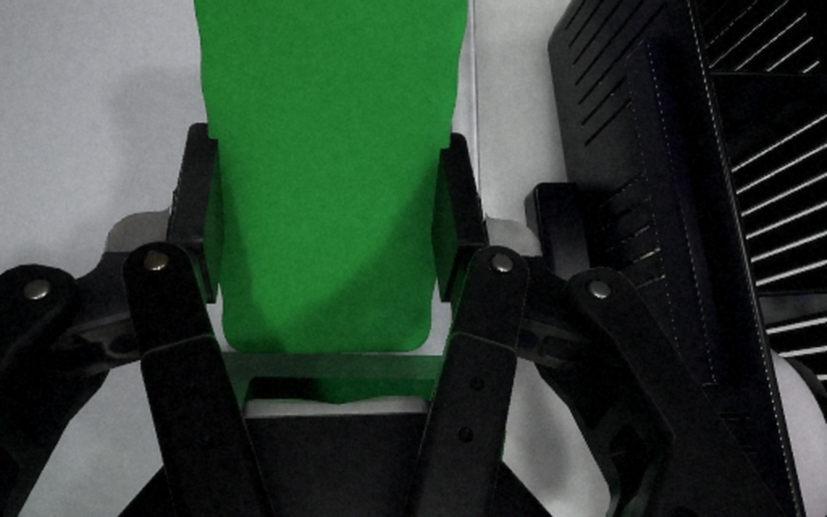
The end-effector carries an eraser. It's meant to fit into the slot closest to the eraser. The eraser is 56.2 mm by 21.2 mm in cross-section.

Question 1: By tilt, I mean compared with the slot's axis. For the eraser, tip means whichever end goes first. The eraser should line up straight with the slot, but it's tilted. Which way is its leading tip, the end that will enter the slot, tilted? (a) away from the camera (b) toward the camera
a
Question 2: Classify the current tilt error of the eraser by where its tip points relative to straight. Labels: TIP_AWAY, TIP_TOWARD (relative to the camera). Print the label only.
TIP_AWAY
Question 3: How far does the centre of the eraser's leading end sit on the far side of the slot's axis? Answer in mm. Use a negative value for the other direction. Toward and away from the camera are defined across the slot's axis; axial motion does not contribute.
6.1
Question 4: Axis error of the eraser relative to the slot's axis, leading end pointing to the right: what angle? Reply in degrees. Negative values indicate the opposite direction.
1
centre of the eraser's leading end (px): [328, 331]
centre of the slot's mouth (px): [346, 396]
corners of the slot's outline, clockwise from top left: [249, 376], [438, 379], [450, 417], [239, 416]
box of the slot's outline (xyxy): [239, 376, 450, 417]
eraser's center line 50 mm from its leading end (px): [331, 173]
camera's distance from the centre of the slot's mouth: 19.2 cm
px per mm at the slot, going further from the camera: 1.7
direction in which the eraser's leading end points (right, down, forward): [-0.08, 0.85, 0.52]
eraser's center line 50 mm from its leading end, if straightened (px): [336, 159]
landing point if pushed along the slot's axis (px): [326, 385]
